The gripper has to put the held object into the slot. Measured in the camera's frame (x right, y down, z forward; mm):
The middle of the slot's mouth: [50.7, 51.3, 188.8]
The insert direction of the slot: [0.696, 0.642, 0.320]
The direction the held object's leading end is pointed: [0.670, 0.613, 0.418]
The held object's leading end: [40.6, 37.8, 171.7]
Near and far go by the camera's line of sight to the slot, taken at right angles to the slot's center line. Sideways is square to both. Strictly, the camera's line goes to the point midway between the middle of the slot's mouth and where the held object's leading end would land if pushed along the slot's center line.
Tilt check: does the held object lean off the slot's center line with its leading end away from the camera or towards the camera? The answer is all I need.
away

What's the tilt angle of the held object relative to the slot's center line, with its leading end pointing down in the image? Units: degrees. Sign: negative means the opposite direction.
0

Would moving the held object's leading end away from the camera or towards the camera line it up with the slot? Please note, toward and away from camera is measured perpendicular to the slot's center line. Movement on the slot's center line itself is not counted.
away
